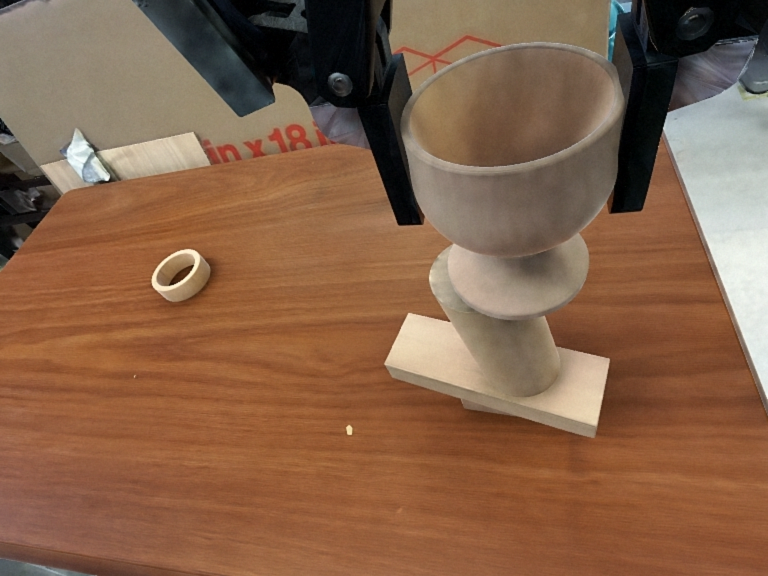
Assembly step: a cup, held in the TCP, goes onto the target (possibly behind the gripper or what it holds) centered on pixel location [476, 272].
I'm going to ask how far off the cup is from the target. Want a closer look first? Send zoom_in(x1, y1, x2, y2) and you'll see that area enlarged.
zoom_in(320, 30, 670, 380)
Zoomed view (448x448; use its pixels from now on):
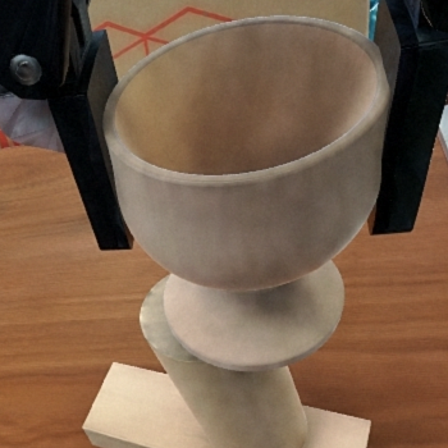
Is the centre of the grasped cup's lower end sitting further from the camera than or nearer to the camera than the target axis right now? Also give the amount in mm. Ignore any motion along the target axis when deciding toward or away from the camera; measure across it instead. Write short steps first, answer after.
Bottom at x=250, y=302, target at x=200, y=309
Gap along the axis ≈ 1.7 mm
Pushed straight on, it lands at x=250, y=306
Its miss has a component of 3.9 px nearer to the camera
Scale that way ≈ 3.11 px/mm
Offset = 3.9 / 3.11 = 1.3 mm
Answer: nearer, 1.3 mm
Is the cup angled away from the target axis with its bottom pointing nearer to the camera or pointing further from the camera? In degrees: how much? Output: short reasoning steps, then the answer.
If it were straight, the cup would be seen about 39° from end-on
It's seen about 38° from end-on
Its rear end leans 39 - 38 = 1° nearer to the camera, so its bottom points further from the camera
Answer: further, 1°
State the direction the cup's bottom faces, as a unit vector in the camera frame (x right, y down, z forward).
[0.26, 0.58, 0.77]
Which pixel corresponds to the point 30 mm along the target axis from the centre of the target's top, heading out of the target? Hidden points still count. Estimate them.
x=183, y=222
